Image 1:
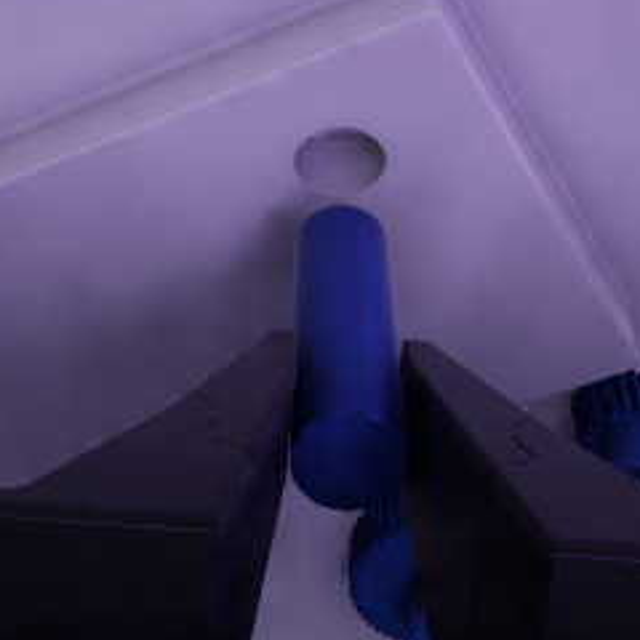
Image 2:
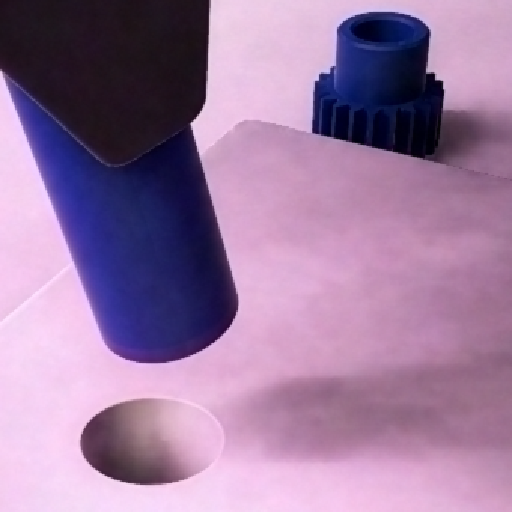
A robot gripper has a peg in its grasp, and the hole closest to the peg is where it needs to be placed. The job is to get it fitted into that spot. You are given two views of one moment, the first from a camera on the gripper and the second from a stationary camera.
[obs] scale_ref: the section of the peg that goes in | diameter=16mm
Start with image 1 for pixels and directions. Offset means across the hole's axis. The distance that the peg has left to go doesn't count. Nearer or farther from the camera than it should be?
farther

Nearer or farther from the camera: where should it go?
nearer

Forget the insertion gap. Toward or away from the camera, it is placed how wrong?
Too far away from the camera

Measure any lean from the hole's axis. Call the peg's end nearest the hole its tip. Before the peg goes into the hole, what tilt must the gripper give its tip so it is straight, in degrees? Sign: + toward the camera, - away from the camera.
+15°
